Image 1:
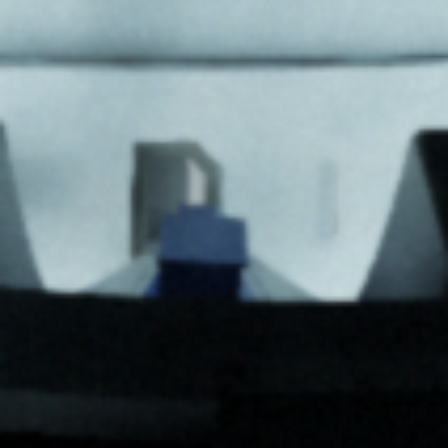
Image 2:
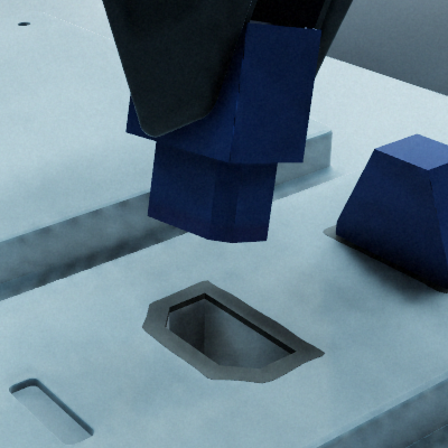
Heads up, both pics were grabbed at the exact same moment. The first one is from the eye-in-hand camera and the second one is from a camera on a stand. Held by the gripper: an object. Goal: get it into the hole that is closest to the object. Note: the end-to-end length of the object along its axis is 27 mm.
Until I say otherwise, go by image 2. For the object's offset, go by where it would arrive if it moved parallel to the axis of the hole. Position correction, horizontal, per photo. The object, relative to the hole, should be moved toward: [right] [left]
Right
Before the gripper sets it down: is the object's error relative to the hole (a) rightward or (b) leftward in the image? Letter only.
b
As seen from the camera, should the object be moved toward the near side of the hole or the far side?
near
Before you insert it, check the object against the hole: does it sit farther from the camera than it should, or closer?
Farther
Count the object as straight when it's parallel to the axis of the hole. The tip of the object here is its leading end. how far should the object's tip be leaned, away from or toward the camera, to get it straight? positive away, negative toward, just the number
+15°
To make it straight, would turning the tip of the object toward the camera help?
No
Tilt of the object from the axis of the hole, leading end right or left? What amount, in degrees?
7° left
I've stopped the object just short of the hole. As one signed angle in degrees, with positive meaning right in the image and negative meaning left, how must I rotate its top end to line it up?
-7°
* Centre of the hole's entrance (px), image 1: (176, 208)
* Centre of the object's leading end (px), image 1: (201, 252)
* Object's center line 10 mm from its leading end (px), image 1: (200, 278)
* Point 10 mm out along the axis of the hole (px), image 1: (191, 223)
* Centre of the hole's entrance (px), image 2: (220, 332)
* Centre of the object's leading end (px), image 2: (200, 226)
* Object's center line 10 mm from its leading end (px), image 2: (210, 150)
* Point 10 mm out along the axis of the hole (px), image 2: (221, 267)
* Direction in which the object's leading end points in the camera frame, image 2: [-0.11, 0.98, 0.19]
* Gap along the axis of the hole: 15 mm
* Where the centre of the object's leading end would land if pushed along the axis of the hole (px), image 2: (199, 322)
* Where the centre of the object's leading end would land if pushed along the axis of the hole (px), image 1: (179, 228)
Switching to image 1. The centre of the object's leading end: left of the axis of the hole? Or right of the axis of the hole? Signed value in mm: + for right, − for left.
0
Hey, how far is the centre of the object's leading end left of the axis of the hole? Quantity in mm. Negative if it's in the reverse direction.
0
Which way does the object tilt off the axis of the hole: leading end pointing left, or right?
Right
